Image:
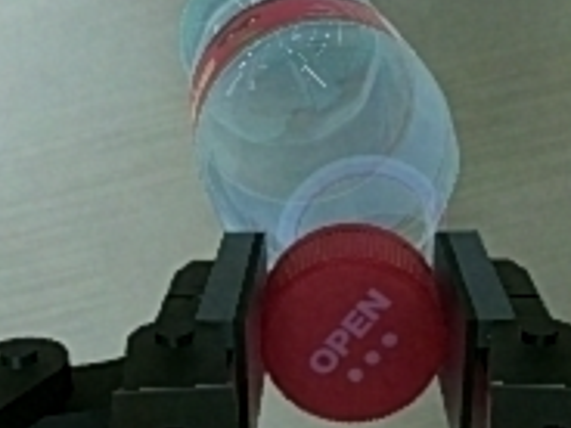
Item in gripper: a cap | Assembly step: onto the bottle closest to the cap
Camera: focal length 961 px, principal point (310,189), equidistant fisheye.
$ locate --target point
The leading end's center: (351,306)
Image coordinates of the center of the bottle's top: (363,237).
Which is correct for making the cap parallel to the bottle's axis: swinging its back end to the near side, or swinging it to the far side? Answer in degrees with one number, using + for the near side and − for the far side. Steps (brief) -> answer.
Leading end at (351,306)
10 mm back along its center line: (352,332)
If it were straight, that would be at (363,340)
The difference has a component of 10.4 px to the near side
At about 5.22 px/mm, that's 10.4 / 5.22 = 2.0 mm
Its back end leans asin(2.0 / 10) = 12° that way, so its leading end points to the far side
Answer: -12

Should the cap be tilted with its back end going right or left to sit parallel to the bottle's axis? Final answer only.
right

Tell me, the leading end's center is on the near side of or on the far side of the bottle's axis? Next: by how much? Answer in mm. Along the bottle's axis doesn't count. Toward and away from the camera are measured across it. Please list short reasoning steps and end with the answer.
Leading end at (351,306), bottle at (363,237)
Gap along the axis ≈ 22.7 mm
Pushed straight on, it lands at (327,240)
Its miss has a component of 10.7 px to the near side
Scale that way ≈ 4.68 px/mm
Offset = 10.7 / 4.68 = 2.3 mm
Answer: near side, 2.3 mm

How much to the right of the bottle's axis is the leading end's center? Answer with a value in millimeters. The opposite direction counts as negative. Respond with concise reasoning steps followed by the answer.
Leading end at (351,306), bottle at (363,237)
Gap along the axis ≈ 22.7 mm
Pushed straight on, it lands at (327,240)
Its miss has a component of 34.6 px left
Scale that way ≈ 5.44 px/mm
Offset = 34.6 / 5.44 = 6.4 mm
Answer: -6.4
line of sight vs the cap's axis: 24°
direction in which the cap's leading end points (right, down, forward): [0.02, -0.29, 0.96]
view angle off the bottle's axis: 31°
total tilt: 13°
